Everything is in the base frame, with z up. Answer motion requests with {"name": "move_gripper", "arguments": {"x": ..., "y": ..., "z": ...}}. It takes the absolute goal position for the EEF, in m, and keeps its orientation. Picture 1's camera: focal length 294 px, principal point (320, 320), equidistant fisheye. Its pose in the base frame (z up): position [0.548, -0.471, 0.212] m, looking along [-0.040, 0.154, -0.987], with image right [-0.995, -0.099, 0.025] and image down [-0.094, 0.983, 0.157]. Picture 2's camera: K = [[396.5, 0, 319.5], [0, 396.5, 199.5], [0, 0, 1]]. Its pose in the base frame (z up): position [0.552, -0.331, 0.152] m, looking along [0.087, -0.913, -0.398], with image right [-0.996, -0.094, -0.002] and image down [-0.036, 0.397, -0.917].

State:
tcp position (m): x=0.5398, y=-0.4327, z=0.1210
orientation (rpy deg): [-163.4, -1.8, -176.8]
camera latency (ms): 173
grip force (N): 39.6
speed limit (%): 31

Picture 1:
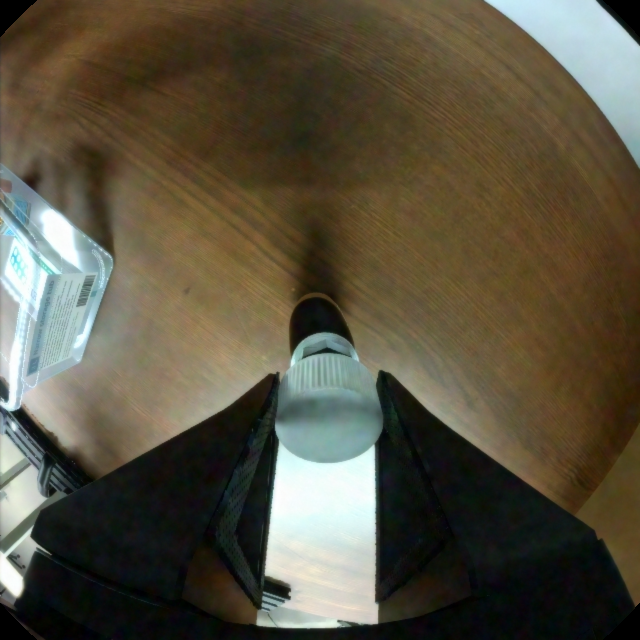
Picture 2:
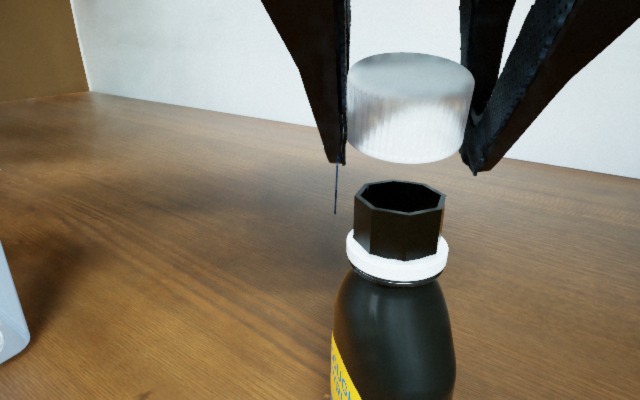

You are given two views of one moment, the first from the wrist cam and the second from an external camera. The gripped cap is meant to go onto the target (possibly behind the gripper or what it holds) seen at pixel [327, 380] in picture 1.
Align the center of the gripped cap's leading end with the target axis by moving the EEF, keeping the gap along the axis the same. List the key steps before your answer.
Now at x=0.5398, y=-0.4327, z=0.1210
Move by x=-0.0009, y=0.0015, z=0.0000
x: 0.5398 - 0.0009 = 0.5389
y: -0.4327 + 0.0015 = -0.4312
z: 0.1210 + 0.0000 = 0.1210
Answer: {"name": "move_gripper", "arguments": {"x": 0.5389, "y": -0.4312, "z": 0.1210}}
